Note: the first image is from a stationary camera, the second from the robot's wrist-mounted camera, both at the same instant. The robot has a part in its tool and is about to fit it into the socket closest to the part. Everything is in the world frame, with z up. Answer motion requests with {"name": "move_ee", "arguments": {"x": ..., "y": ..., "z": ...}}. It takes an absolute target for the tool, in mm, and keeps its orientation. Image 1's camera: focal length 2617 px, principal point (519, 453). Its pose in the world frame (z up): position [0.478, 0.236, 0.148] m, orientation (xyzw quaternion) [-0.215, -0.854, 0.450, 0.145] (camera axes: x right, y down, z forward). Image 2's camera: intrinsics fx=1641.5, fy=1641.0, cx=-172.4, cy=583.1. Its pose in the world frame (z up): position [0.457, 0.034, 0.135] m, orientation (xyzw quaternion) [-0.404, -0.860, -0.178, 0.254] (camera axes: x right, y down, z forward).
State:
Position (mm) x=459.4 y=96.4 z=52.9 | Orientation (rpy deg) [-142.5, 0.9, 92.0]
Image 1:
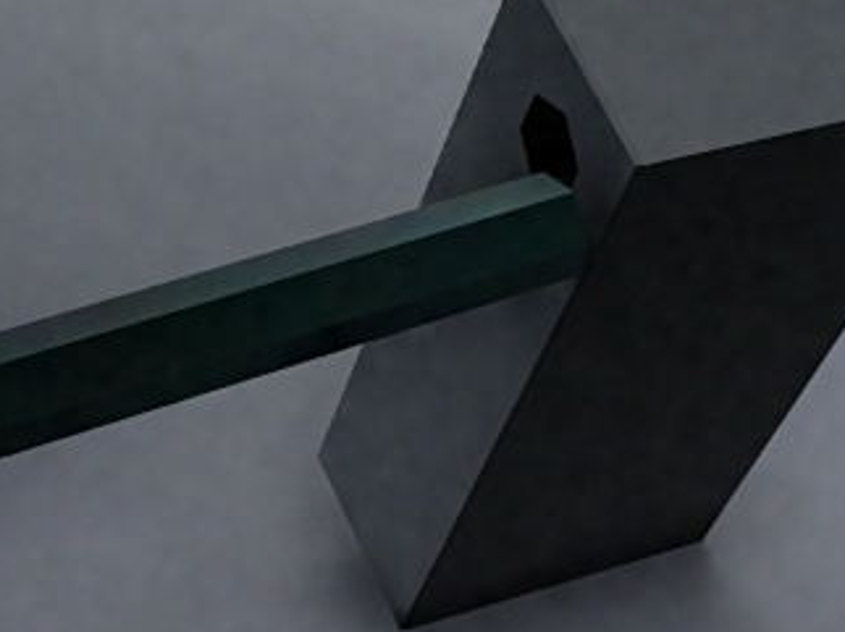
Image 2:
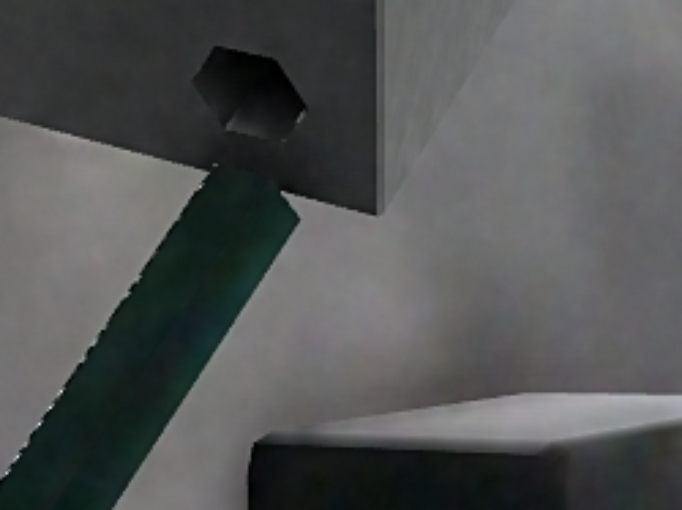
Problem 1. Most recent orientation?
[-142.5, 0.9, 92.0]
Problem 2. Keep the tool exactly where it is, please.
{"name": "move_ee", "arguments": {"x": 459.4, "y": 96.4, "z": 52.9}}
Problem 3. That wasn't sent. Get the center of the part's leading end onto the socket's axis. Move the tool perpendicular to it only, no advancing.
{"name": "move_ee", "arguments": {"x": 459.4, "y": 89.6, "z": 55.2}}
